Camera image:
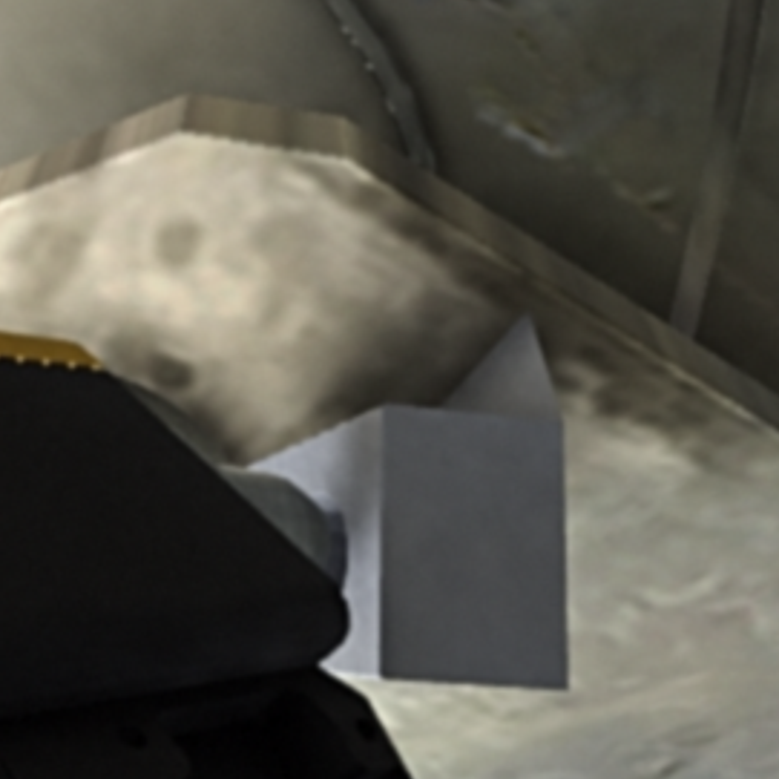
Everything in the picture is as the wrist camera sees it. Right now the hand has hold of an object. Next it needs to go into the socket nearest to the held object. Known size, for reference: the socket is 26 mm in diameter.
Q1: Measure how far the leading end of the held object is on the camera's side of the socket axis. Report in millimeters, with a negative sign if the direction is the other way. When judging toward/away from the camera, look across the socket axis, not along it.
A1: 4.8
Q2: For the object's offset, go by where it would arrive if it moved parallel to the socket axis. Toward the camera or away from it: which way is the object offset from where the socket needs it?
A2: Toward
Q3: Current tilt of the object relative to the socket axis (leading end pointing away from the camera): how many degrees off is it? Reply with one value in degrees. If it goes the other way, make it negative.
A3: 24
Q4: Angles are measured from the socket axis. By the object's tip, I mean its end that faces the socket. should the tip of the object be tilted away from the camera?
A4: no
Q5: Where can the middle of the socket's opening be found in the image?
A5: (314, 560)
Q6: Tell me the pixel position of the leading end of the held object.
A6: (291, 542)
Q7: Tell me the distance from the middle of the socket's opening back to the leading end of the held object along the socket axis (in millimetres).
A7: 6.9 mm
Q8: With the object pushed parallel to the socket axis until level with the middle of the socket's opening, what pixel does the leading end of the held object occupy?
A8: (326, 545)
